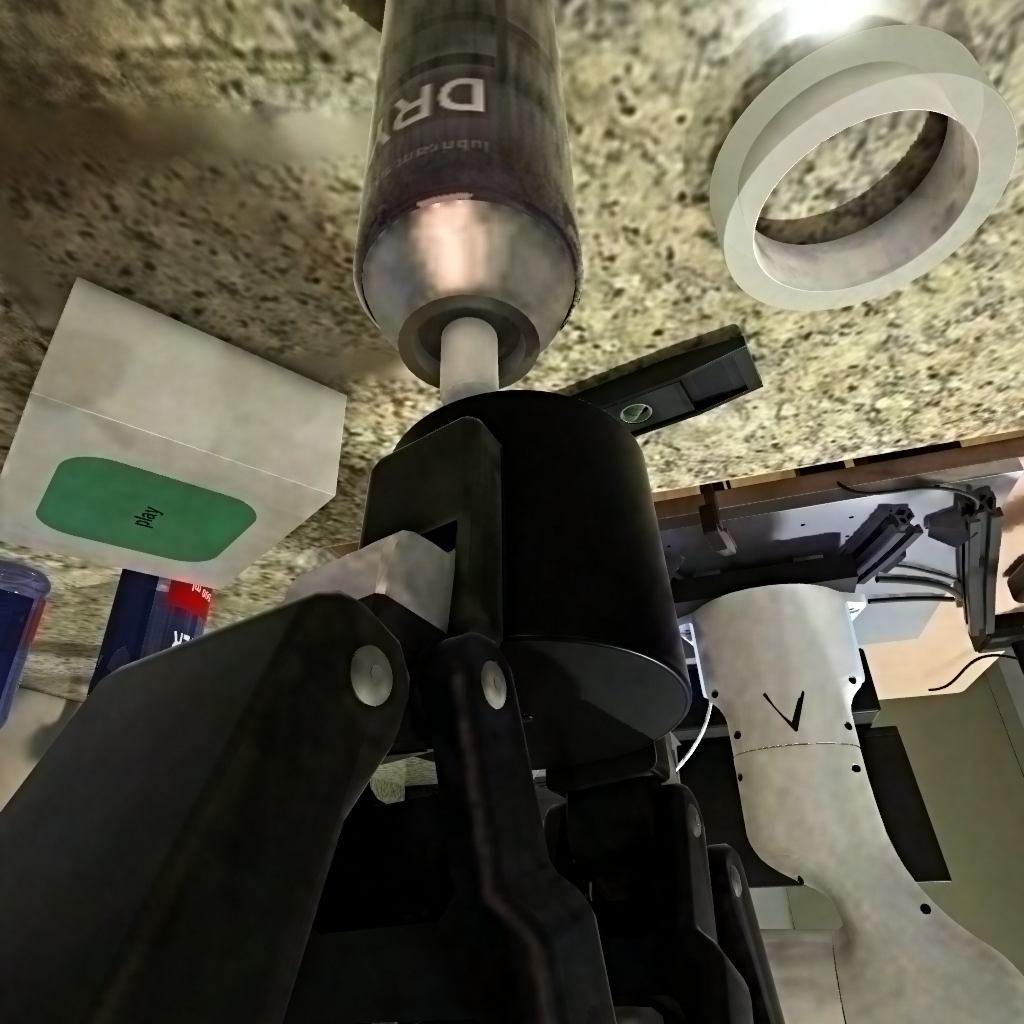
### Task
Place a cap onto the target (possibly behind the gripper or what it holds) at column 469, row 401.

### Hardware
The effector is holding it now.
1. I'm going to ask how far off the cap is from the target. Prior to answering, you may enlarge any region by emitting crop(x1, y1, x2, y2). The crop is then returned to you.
crop(290, 270, 680, 660)
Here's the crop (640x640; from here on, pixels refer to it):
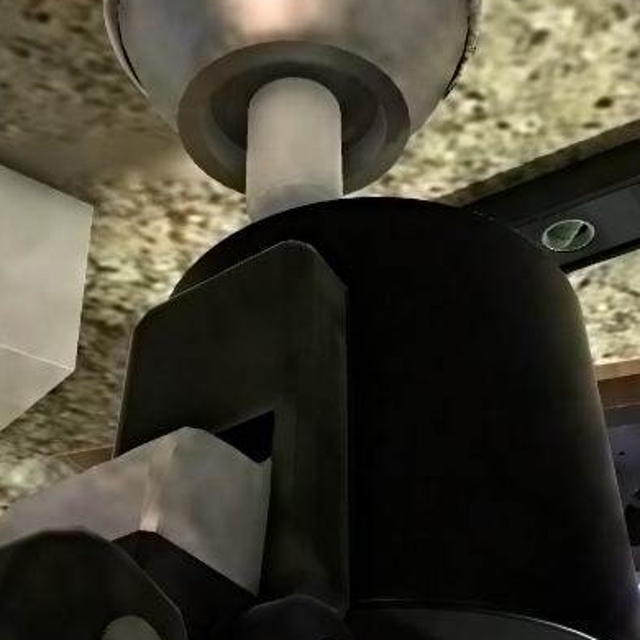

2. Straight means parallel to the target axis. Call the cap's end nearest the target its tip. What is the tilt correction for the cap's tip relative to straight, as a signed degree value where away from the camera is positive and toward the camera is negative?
-10°

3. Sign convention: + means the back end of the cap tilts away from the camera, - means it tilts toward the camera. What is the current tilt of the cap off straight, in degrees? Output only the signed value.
-10

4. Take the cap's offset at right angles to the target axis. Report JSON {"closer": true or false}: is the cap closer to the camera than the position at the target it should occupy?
{"closer": false}

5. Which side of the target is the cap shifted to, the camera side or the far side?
The far side, 7 mm.

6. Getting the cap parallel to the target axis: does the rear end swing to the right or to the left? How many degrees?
0°

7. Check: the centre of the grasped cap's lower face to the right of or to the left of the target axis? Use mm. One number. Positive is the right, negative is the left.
+9

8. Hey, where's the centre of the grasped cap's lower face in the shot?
(371, 358)

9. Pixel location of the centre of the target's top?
(294, 215)

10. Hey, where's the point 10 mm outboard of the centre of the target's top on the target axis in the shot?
(293, 282)

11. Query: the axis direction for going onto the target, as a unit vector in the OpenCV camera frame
[-0.03, -0.88, 0.48]

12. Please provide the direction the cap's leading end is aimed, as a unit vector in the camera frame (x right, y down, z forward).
[-0.03, -0.78, 0.63]

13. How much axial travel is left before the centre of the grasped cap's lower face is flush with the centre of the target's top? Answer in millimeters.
17 mm

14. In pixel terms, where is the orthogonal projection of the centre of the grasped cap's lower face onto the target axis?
(293, 330)

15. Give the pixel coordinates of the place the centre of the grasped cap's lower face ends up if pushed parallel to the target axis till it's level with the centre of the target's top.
(367, 247)

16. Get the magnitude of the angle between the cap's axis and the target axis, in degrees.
10°
